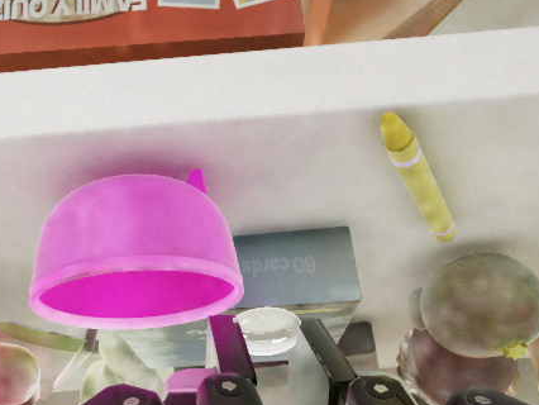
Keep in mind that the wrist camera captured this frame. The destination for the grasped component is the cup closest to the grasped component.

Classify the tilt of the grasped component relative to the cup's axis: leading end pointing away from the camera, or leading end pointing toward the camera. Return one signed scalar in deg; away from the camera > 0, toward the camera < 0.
13
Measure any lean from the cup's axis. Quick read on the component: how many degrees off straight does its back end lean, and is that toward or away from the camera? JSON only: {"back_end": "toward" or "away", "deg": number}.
{"back_end": "toward", "deg": 13}
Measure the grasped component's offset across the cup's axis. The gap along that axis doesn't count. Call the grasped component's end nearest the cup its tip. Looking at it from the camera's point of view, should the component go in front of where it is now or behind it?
behind
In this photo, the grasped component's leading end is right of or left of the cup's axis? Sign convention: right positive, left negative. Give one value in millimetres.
33.6
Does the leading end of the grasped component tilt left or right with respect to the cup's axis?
Right
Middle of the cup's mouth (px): (138, 302)
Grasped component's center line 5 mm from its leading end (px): (265, 337)
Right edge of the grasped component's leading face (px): (298, 319)
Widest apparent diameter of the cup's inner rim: 200 px
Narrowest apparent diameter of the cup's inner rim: 56 px
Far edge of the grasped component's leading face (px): (261, 336)
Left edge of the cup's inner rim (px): (39, 309)
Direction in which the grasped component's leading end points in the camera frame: [-0.02, -0.81, 0.59]
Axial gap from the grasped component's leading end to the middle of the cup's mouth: 8.3 mm
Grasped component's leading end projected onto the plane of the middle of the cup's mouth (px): (260, 290)
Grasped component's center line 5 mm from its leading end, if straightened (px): (265, 339)
